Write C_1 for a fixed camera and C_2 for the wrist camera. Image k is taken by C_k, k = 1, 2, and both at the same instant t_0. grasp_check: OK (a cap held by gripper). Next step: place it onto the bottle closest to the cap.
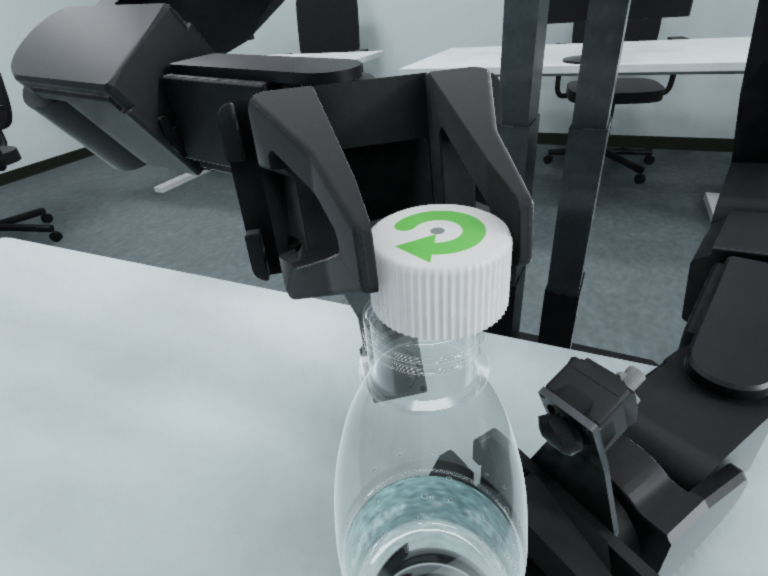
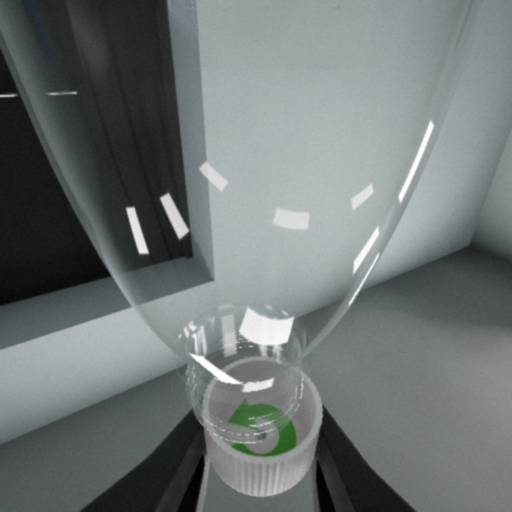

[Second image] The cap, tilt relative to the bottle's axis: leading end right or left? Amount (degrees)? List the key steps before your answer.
Leading end at (262, 402)
10 mm back along its center line: (261, 424)
If it were straight, that would be at (261, 425)
The difference has a component of 0.5 px left
At about 3.59 px/mm, that's 0.5 / 3.59 = 0.1 mm
Its back end leans asin(0.1 / 10) = 1° that way, so its leading end points right
=> 1° right

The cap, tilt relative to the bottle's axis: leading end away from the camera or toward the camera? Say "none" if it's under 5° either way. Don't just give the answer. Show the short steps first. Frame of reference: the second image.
Leading end at (262, 402)
10 mm back along its center line: (261, 424)
If it were straight, that would be at (261, 425)
The difference has a component of 0.7 px away from the camera
At about 3.35 px/mm, that's 0.7 / 3.35 = 0.2 mm
Its back end leans asin(0.2 / 10) = 1° that way, so its leading end points toward the camera
=> none

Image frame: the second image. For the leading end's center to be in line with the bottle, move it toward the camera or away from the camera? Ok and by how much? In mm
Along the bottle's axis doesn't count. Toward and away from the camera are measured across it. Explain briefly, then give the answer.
The second image: leading end at (262, 402), bottle at (245, 393)
The first image: leading end at (438, 296), bottle at (421, 308)
Let g be the gap along the axis, d the offset away from the second image's camera, and s the offset to the right in the second image
s ≈ 4.5 mm
In the second image it looks 2.2 mm out along the axis: 0.61 g - 0.79 d + 0.03 s = 2.2
In the first image it looks 2.8 mm out along the axis: 0.82 g - 0.56 d + 0.11 s = 2.8
Solving: g = 2.2 mm, d = -0.9 mm
=> 0.9 mm away

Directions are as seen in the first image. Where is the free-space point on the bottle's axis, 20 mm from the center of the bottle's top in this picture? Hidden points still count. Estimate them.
(418, 230)

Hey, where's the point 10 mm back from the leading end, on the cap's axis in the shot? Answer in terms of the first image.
(438, 259)

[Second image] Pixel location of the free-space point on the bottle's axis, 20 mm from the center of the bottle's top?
(246, 438)

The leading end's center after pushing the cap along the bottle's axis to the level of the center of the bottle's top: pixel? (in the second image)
(262, 397)

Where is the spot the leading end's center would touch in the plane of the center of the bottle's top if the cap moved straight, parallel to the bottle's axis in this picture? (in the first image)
(438, 303)
